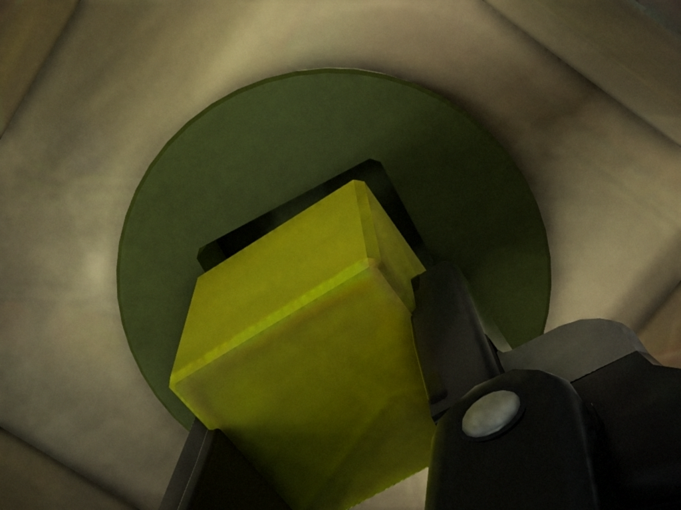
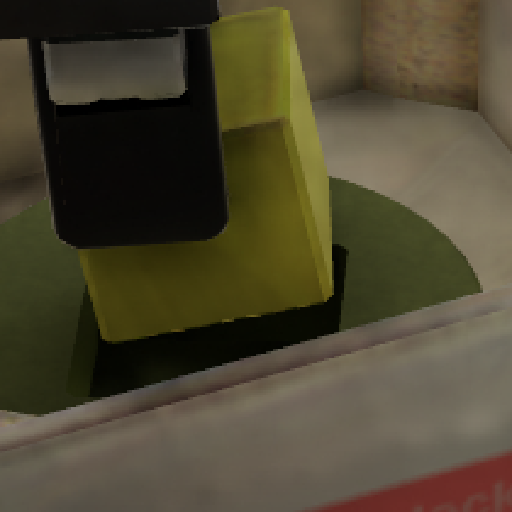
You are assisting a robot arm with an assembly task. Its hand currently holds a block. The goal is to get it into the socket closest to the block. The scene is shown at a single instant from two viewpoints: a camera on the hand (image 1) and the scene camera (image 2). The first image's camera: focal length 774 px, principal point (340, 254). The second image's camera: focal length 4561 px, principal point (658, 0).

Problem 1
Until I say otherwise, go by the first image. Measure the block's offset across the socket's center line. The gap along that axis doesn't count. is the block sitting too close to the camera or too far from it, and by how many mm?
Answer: too close to the camera, 1.6 mm

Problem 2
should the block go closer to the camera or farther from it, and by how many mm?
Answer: farther from the camera, 1.6 mm

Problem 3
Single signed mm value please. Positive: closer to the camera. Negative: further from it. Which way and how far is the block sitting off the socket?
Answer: 1.6

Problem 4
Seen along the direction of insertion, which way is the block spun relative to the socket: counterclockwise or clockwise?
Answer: It's spun counterclockwise.

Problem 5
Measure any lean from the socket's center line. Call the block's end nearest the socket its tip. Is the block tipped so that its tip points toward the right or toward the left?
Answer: Its tip points toward the left.

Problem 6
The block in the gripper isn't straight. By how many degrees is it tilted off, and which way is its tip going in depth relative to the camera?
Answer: 11°, tip toward the camera

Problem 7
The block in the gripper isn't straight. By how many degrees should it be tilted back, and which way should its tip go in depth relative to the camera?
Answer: 11°, tip away from the camera

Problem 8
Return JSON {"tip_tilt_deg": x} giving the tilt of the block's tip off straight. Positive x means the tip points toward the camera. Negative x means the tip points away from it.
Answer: {"tip_tilt_deg": 11}
